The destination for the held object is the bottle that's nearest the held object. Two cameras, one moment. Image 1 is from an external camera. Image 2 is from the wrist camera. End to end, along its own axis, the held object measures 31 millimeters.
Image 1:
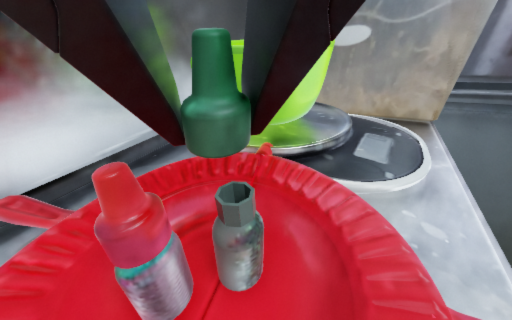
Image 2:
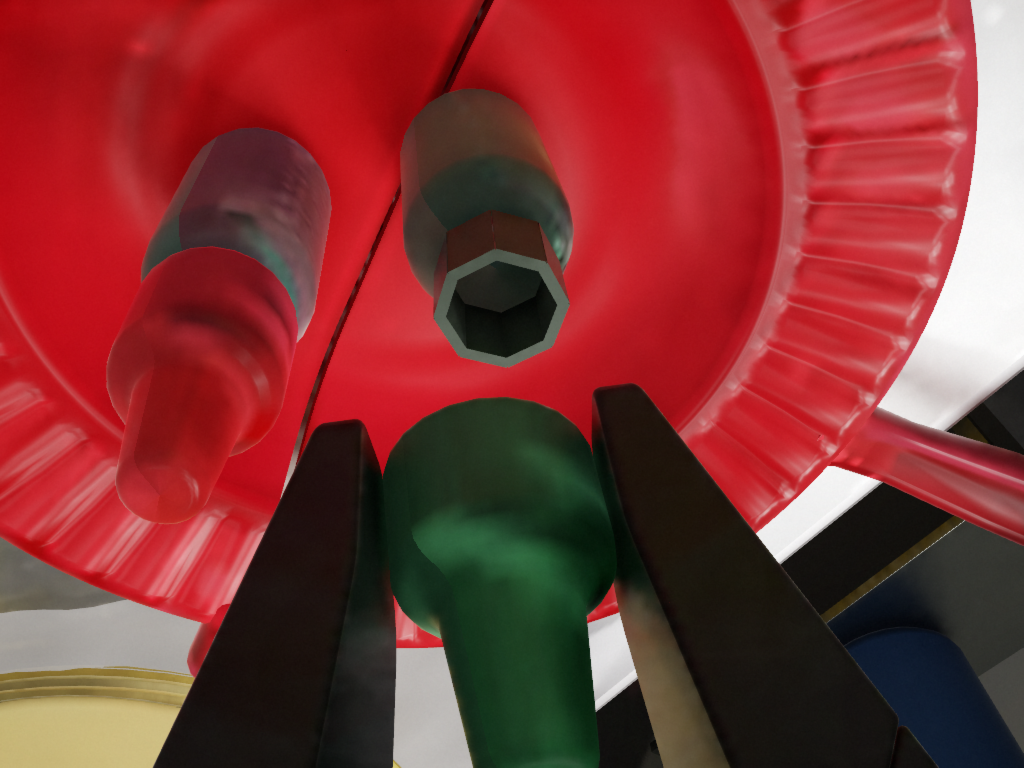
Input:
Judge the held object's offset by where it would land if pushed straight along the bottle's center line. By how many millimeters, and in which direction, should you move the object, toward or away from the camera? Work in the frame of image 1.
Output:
4 mm away from the camera

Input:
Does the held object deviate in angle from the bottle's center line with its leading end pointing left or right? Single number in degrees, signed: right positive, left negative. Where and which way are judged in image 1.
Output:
-1.2

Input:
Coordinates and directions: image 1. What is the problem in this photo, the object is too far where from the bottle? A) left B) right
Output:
A

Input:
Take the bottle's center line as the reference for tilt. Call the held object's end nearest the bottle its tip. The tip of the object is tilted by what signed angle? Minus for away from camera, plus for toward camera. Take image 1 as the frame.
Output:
-6.4°

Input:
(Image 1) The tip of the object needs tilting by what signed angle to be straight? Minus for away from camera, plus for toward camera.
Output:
+6.4°
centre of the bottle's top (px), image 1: (234, 192)
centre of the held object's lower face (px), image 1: (219, 142)
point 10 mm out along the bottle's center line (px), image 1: (231, 171)
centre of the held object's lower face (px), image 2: (488, 468)
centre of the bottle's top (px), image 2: (501, 310)
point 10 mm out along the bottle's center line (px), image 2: (506, 356)
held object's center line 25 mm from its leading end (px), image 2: (512, 709)
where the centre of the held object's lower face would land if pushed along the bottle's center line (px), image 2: (478, 339)
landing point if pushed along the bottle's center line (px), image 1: (228, 199)
